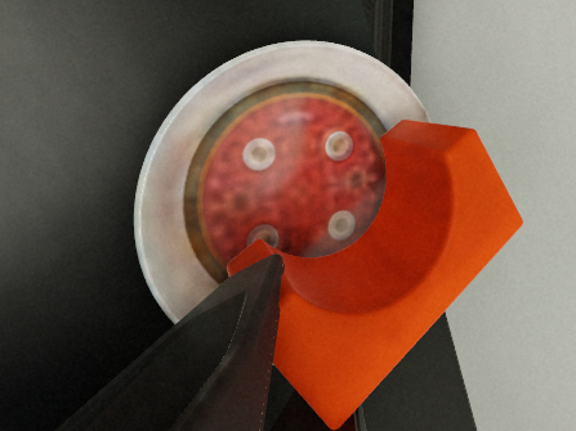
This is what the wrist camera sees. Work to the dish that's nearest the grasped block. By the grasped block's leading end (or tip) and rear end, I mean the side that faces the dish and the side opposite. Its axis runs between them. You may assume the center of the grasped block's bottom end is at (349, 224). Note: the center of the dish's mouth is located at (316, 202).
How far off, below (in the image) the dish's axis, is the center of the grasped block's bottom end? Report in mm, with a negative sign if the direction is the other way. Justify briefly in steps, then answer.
Leading end at (349, 224), dish at (316, 202)
Gap along the axis ≈ 2.8 mm
Pushed straight in, it lands at (345, 221)
Its miss has a component of 22.6 px toward the bottom of the picture
Scale that way ≈ 3.62 px/mm
Offset = 22.6 / 3.62 = 6.2 mm
Final answer: 6.2
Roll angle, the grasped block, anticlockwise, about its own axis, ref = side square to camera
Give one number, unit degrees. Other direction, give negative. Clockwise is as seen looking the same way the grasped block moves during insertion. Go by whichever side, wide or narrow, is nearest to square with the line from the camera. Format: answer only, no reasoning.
-16
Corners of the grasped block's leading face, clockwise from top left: (223, 264), (402, 116), (447, 193), (290, 344)
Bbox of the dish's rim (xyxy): [145, 48, 439, 358]
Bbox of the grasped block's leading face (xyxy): [223, 116, 447, 344]
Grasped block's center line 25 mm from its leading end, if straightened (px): (400, 260)
